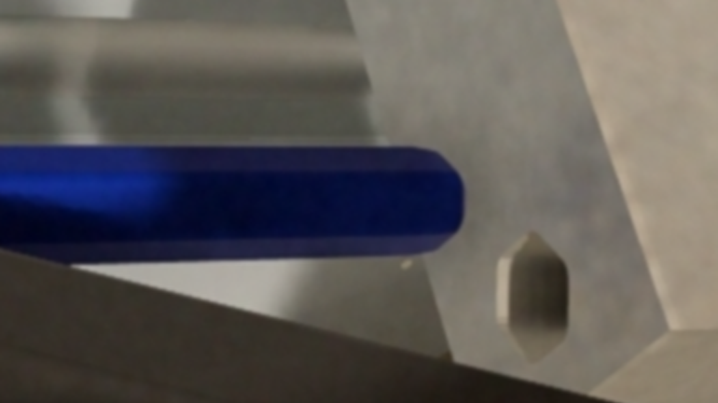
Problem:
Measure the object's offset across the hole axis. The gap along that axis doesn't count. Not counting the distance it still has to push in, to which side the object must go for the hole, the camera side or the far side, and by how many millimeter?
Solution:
To the camera side, 1.5 mm.
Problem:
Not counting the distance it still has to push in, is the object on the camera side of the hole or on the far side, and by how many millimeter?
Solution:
On the far side, 1.5 mm.
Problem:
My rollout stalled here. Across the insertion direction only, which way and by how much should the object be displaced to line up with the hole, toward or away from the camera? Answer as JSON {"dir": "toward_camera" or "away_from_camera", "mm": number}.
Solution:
{"dir": "toward_camera", "mm": 1.5}
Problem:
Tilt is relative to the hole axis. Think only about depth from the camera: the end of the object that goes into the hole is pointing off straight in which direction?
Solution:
Away from the camera
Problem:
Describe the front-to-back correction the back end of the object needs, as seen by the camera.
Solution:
Leaning away from the camera
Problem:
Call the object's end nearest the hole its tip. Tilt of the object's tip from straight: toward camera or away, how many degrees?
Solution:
Away, 2°
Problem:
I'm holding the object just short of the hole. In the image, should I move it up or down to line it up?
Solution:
down
